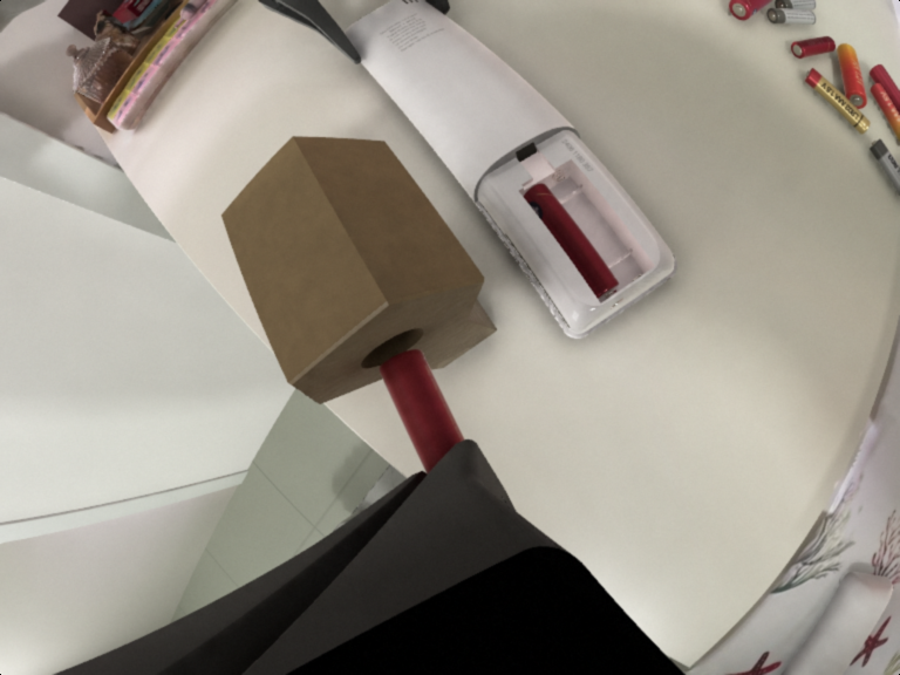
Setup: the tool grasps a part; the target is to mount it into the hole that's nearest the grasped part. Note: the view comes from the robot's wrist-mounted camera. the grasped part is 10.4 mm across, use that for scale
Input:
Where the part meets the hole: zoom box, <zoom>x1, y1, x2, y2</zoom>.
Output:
<zoom>300, 300, 510, 510</zoom>
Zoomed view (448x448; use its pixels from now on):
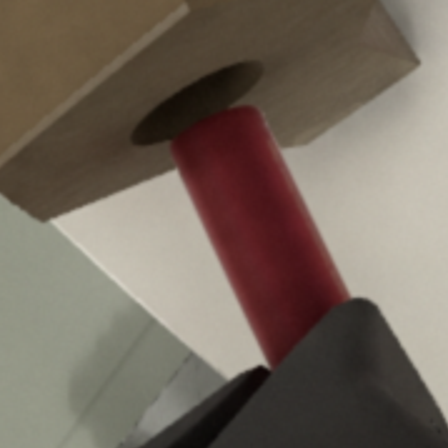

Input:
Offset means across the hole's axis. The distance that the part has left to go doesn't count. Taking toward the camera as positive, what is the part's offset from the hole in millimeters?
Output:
-1.9 mm

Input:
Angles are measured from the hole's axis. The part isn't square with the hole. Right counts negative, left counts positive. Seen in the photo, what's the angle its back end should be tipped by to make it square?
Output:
-5.8°

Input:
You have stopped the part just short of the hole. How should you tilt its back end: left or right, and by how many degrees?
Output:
Right, 5.8°
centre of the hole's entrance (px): (198,104)
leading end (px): (211,123)
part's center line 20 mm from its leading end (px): (297,305)
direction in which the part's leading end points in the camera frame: [-0.43, -0.87, 0.22]
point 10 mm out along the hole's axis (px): (249,191)
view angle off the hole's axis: 75.0 degrees
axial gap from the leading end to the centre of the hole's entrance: 1.9 mm
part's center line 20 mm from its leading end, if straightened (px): (315,295)
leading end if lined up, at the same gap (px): (207,120)
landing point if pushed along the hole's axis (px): (202,108)
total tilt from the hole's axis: 5.8 degrees
